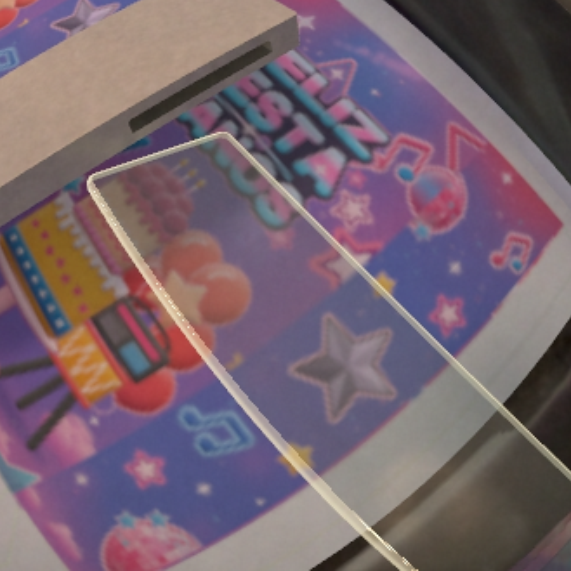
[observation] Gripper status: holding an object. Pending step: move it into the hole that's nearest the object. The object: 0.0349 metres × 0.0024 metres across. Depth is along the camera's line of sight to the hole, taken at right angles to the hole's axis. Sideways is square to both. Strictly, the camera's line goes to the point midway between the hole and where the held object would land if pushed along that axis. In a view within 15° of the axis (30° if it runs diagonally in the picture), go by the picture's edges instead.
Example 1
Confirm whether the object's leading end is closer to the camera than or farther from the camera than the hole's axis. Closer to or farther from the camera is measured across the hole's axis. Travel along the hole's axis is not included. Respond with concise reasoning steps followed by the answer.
Leading end at (160, 153), hole at (204, 84)
Gap along the axis ≈ 3.2 mm
Pushed straight in, it lands at (153, 144)
Its miss has a component of 11.1 px farther from the camera
Scale that way ≈ 3.38 px/mm
Offset = 11.1 / 3.38 = 3.3 mm
Answer: farther

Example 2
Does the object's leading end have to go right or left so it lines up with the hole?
right

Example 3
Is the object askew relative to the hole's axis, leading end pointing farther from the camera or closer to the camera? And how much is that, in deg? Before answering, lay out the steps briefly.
If it were straight, the object would be seen about 47° from end-on
It's seen about 54° from end-on
Its rear end leans 54 - 47 = 7° farther from the camera, so its leading end points closer to the camera
Answer: closer, 7°

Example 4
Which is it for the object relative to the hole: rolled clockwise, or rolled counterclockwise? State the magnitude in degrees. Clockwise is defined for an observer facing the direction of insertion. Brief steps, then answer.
Across its leading end, its midline runs from (84, 179) to (224, 131)
Matched to the hole, that would run from (91, 199) to (225, 110)
So it's rolled about 23° clockwise
Answer: clockwise, 23°

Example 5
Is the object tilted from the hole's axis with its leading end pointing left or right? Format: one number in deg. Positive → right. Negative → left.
0

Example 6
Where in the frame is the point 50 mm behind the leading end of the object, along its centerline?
(324, 344)

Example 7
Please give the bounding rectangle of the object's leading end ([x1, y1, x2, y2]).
[84, 127, 225, 183]

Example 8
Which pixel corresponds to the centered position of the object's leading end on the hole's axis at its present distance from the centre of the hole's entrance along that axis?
(212, 91)

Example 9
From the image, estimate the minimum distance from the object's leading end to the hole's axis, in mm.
17.0 mm
